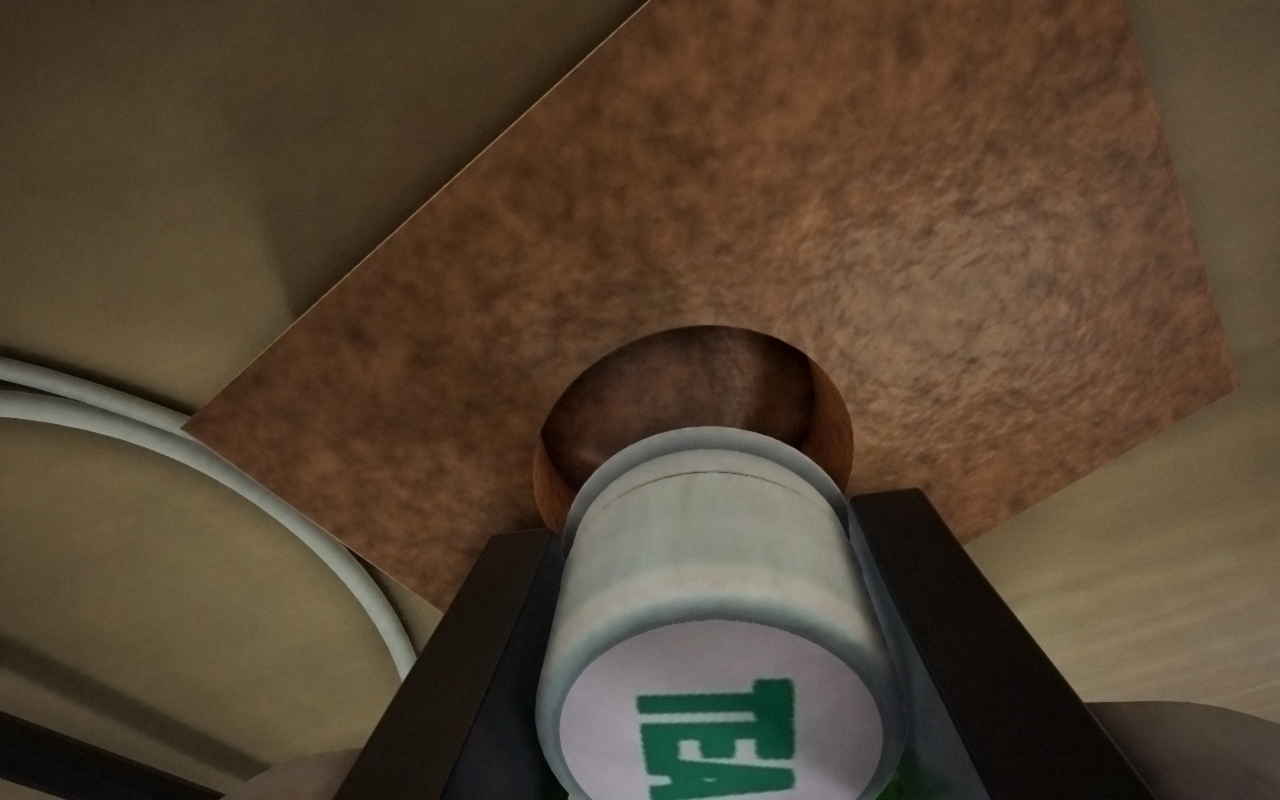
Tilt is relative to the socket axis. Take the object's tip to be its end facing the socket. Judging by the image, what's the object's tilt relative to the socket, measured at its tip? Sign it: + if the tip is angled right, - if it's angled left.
7°

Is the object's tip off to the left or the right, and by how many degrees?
The right, 7°

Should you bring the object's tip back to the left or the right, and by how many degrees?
The left, 7°

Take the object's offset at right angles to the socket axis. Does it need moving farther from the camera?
No.

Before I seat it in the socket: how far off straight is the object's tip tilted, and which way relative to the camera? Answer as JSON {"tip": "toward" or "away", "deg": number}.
{"tip": "away", "deg": 7}

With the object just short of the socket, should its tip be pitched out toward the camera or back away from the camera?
Out toward the camera
